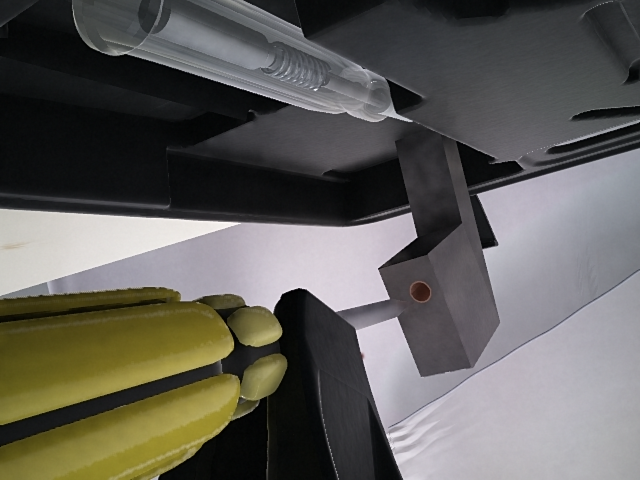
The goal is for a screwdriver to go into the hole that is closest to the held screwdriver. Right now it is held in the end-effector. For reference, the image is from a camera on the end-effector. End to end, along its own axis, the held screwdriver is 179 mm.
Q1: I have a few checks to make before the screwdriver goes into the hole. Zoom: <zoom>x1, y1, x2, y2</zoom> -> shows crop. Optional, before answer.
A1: <zoom>320, 260, 440, 380</zoom>
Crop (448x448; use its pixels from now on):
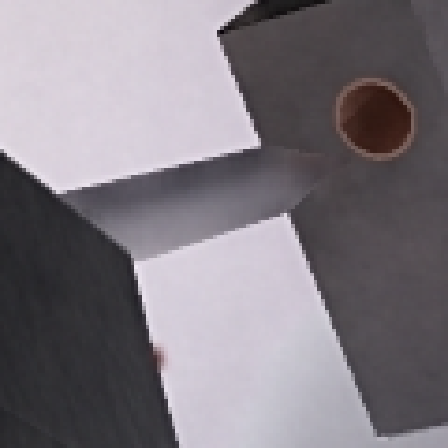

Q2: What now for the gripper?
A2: Tilt the screwdriver's rear end 3° to the left and 17° toward the bottom of the picture, pivoting on its leading end. Move the screwdriver 2.3 mm to the right and 2.1 mm toward the top of the picture. Then guide it straight in.

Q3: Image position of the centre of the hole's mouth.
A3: (374, 119)

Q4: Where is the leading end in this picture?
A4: (316, 167)

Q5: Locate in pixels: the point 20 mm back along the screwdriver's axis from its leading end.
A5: (235, 190)

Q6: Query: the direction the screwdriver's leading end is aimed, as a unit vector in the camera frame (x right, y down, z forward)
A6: [0.39, 0.01, 0.92]

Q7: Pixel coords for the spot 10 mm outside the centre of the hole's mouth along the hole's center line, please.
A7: (329, 164)

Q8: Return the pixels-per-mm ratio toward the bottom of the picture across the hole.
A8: 12.3

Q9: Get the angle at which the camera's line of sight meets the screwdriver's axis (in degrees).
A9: 16°

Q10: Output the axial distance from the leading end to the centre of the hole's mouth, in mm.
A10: 6.1 mm

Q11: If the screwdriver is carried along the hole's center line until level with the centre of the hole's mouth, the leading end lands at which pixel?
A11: (344, 139)

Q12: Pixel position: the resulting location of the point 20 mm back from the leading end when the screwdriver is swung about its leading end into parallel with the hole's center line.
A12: (214, 270)
